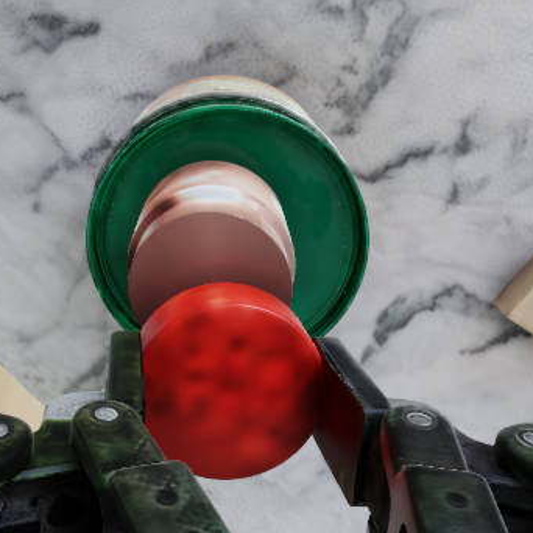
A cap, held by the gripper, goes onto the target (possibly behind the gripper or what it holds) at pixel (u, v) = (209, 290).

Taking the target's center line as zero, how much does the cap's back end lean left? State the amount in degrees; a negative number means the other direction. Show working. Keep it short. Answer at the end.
Leading end at x=221, y=368
10 mm back along its center line: x=227, y=387
If it were straight, that would be at x=221, y=389
The difference has a component of 5.6 px right
At about 4.4 px/mm, that's 5.6 / 4.4 = 1.3 mm
Its back end leans asin(1.3 / 10) = 7° that way, so its leading end points left
Answer: -7
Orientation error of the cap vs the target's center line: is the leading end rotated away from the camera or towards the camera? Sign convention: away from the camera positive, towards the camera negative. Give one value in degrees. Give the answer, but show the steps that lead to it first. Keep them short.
Leading end at x=221, y=368
10 mm back along its center line: x=227, y=387
If it were straight, that would be at x=221, y=389
The difference has a component of 2.0 px towards the camera
At about 3.86 px/mm, that's 2.0 / 3.86 = 0.5 mm
Its back end leans asin(0.5 / 10) = 3° that way, so its leading end points away from the camera
Answer: 3
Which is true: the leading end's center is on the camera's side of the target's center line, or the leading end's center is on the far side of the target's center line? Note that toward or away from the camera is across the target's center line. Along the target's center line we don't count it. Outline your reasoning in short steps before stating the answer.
Leading end at x=221, y=368, target at x=209, y=290
Gap along the axis ≈ 5.8 mm
Pushed straight on, it lands at x=221, y=356
Its miss has a component of 65.9 px away from the camera
Scale that way ≈ 3.7 px/mm
Offset = 65.9 / 3.7 = 17.8 mm
Answer: far side
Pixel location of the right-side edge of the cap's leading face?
x=312, y=365
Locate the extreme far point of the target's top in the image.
x=208, y=364
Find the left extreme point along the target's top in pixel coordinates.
x=127, y=288
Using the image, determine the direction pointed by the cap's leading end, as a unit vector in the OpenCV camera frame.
[-0.05, -0.26, 0.96]
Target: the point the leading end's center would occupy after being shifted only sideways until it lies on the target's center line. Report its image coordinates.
x=209, y=300
